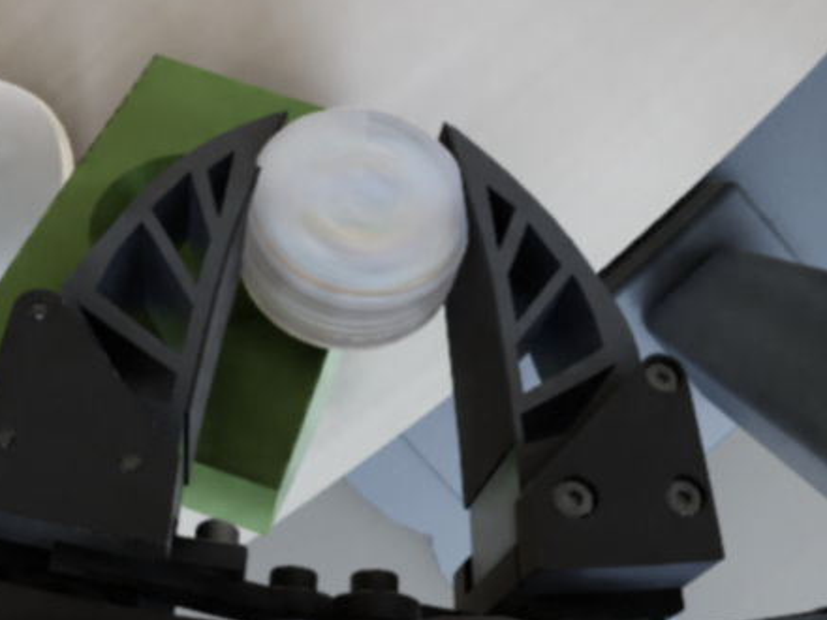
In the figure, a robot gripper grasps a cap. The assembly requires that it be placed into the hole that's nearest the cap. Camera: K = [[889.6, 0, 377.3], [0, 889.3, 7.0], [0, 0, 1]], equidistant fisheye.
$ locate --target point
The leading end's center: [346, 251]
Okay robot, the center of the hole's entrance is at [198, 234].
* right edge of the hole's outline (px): [308, 251]
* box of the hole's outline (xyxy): [89, 153, 308, 328]
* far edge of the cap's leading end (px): [354, 160]
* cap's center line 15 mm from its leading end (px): [358, 212]
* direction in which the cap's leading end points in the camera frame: [-0.16, 0.67, 0.72]
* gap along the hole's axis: 11 mm
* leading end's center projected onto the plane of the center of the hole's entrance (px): [338, 283]

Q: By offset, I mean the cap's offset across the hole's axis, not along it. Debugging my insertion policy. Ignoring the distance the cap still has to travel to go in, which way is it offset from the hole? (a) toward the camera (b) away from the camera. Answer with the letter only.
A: a

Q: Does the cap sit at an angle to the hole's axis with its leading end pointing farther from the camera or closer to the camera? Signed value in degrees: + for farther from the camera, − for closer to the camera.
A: 10

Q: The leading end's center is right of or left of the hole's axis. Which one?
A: right

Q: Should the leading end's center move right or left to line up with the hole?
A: left
